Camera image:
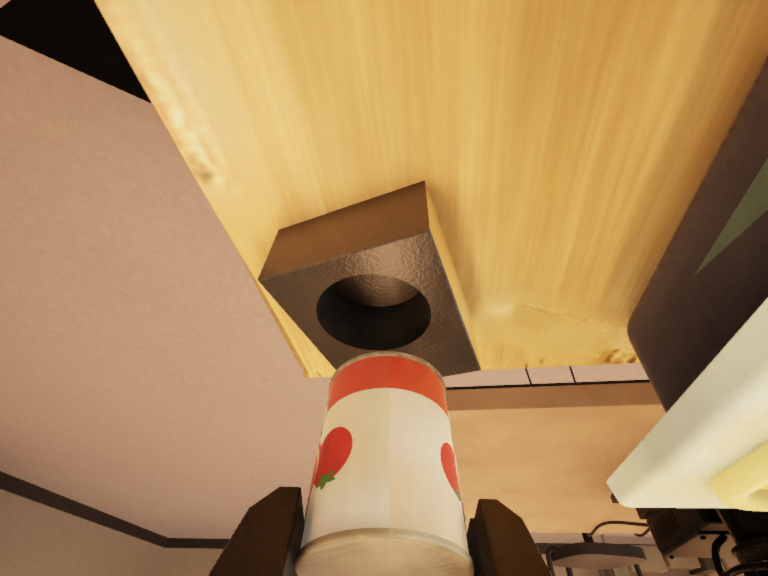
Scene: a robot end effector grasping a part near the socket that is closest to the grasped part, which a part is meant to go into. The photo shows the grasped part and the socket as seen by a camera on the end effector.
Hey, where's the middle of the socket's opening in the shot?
[373, 316]
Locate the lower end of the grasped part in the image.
[387, 392]
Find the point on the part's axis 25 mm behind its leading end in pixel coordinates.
[386, 453]
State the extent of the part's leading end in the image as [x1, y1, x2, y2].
[329, 350, 446, 428]
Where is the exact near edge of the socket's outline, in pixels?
[374, 274]
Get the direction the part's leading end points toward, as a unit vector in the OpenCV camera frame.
[0.02, -0.56, 0.83]
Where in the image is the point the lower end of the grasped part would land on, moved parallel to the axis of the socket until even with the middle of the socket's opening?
[389, 338]
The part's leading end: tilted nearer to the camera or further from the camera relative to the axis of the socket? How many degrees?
11 deg further
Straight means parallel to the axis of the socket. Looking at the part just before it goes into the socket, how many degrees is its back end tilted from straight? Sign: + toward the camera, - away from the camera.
+11°
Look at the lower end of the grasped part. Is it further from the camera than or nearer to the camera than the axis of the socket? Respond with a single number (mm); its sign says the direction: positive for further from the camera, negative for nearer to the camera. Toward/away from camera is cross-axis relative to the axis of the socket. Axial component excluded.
14.5
